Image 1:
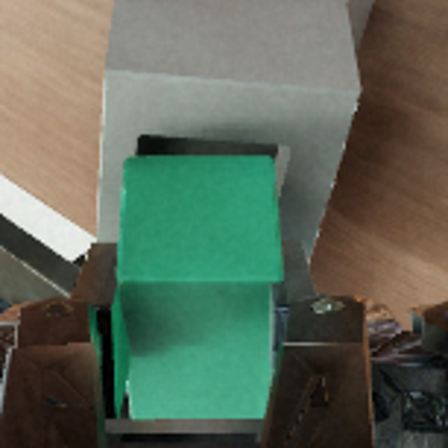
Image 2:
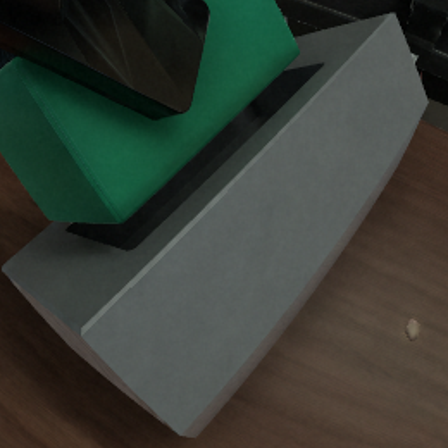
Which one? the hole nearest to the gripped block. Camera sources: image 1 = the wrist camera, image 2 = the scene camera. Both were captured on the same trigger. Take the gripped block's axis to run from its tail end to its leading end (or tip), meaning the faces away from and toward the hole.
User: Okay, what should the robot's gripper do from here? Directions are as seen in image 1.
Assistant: Twist the gripped block 6° clockwise, as seen from its tail end. Move the gripped block 1.8 mm farther from the camera. Then guide it straight in.
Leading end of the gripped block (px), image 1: (198, 249)
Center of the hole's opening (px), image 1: (197, 239)
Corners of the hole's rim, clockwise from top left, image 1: (136, 133), (292, 146), (246, 322), (120, 313)
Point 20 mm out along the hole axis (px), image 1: (196, 317)
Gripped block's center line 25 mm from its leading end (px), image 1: (198, 352)
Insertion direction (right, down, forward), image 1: [0.04, -0.62, 0.78]
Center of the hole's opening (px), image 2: (200, 143)
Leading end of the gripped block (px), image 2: (184, 131)
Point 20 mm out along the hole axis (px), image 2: (150, 60)
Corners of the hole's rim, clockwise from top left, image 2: (63, 230), (239, 80), (327, 61), (131, 252)
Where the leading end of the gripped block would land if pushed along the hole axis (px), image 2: (194, 148)
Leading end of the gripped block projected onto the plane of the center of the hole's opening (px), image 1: (198, 234)
